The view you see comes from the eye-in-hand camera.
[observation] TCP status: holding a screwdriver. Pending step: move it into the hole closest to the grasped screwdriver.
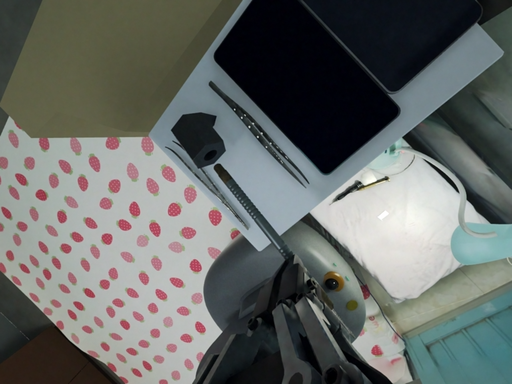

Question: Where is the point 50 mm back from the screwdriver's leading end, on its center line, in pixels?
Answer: (253, 212)
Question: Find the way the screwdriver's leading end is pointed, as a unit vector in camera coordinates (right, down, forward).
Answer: [-0.63, -0.76, 0.16]
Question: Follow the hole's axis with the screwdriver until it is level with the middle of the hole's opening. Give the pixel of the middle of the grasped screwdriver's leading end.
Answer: (207, 153)
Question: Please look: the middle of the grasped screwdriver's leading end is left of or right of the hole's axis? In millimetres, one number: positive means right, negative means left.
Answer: -1.3
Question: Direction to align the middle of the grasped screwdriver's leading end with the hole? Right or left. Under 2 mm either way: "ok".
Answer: ok
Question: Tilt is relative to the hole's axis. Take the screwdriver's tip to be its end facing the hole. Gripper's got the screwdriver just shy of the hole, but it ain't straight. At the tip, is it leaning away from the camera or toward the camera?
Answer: Toward
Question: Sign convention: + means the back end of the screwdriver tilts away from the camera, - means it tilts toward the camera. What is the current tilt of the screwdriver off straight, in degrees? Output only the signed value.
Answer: +4
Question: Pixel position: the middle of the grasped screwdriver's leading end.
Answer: (216, 165)
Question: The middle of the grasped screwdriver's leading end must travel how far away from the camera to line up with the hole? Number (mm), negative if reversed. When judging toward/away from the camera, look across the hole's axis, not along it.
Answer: +6.2
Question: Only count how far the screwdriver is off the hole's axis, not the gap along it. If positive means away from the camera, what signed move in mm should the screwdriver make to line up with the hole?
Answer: +6.2 mm
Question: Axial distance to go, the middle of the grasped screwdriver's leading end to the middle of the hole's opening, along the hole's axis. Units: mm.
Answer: 13.9 mm
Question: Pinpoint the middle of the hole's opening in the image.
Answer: (210, 155)
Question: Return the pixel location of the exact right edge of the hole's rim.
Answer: (216, 150)
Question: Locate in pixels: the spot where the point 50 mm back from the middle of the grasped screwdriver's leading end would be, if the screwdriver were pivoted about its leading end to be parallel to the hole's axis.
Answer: (252, 212)
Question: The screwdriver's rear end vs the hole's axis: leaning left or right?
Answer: right
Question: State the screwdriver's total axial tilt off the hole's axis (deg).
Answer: 4°
